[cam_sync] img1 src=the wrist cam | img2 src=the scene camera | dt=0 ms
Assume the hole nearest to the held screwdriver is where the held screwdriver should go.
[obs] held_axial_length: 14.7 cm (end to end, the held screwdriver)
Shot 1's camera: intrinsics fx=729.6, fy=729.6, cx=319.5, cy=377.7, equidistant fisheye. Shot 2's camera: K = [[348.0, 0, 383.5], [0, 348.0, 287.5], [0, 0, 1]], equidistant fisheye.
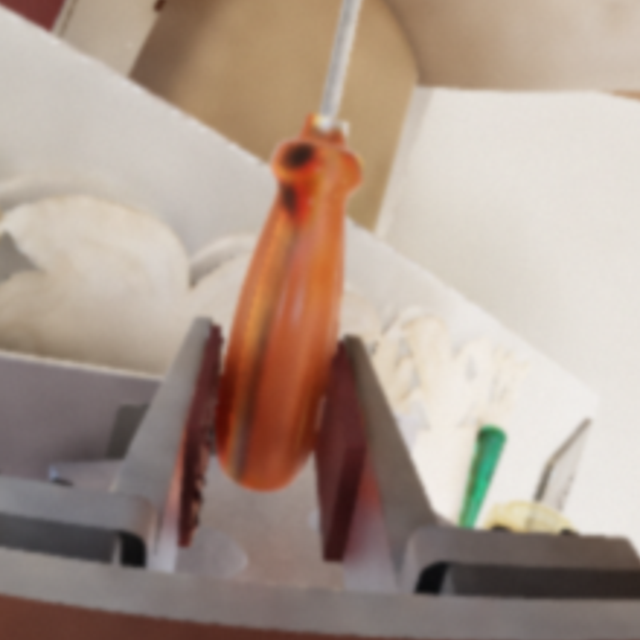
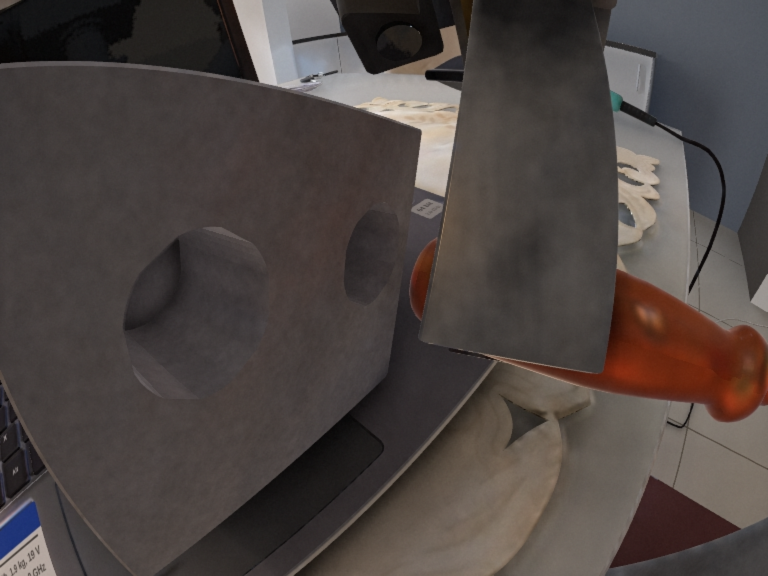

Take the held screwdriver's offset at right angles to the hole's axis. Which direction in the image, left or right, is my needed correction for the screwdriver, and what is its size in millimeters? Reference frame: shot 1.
Left, 11.2 mm
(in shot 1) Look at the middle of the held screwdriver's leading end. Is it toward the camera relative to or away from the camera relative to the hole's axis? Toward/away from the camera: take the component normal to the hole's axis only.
away
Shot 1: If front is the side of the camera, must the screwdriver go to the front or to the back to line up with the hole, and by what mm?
To the front, 3.8 mm.
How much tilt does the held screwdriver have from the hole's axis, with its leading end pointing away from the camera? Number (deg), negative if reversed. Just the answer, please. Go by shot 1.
-0.6
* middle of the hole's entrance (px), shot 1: (186,550)
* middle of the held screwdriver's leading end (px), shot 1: (255,484)
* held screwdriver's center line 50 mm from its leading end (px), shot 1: (305,227)
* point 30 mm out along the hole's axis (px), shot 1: (208,410)
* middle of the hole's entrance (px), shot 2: (374,255)
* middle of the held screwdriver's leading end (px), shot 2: (418,273)
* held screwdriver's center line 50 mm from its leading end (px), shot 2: (690,358)
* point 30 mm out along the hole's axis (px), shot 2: (507,292)
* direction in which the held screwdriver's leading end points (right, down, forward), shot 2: [-0.87, -0.28, 0.41]
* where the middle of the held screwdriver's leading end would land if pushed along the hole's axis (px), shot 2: (346,253)
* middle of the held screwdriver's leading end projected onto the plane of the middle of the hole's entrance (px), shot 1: (243,551)
